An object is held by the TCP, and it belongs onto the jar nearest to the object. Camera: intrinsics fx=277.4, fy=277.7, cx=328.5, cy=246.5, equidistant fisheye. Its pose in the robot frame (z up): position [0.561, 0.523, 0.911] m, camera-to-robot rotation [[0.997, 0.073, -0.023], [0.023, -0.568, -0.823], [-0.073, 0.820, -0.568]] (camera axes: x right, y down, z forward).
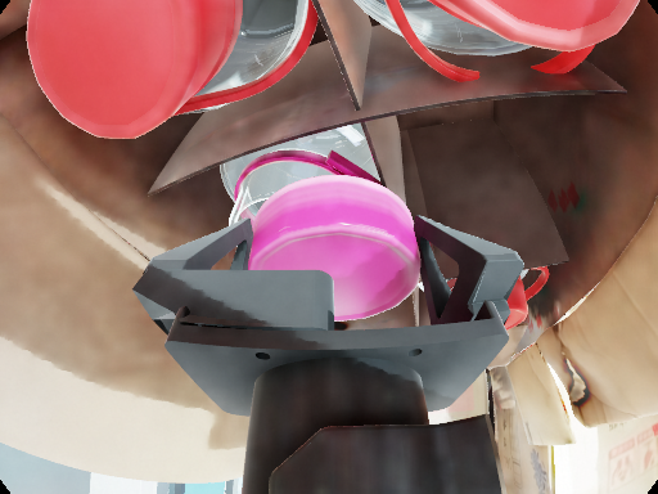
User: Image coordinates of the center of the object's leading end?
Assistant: (333, 240)
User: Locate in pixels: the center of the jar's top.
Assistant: (290, 240)
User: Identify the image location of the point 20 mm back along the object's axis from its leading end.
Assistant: (334, 264)
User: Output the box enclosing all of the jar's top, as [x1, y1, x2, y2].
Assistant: [229, 195, 354, 272]
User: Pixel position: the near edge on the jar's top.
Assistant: (291, 195)
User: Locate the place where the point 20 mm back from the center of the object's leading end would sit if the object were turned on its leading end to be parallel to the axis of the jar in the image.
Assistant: (331, 265)
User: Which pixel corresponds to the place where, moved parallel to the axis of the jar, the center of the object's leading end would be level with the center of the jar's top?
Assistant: (334, 227)
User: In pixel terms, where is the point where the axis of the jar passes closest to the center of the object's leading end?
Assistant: (287, 252)
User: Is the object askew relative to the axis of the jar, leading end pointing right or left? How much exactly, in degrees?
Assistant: left, 4 degrees
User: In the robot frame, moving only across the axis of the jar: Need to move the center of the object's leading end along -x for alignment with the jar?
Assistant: yes
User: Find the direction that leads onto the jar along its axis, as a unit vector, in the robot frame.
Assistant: [0.00, 0.00, -1.00]
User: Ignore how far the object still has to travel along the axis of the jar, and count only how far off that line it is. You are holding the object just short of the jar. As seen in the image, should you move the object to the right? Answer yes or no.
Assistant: No
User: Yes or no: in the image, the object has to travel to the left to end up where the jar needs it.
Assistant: Yes
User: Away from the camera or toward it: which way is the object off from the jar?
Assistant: toward
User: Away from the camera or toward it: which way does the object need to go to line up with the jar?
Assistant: away
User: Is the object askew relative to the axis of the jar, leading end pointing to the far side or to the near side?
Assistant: far side
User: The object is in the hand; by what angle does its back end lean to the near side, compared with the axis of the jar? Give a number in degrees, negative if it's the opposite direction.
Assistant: 5
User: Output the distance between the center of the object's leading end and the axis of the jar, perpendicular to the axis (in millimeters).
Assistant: 38.9 mm
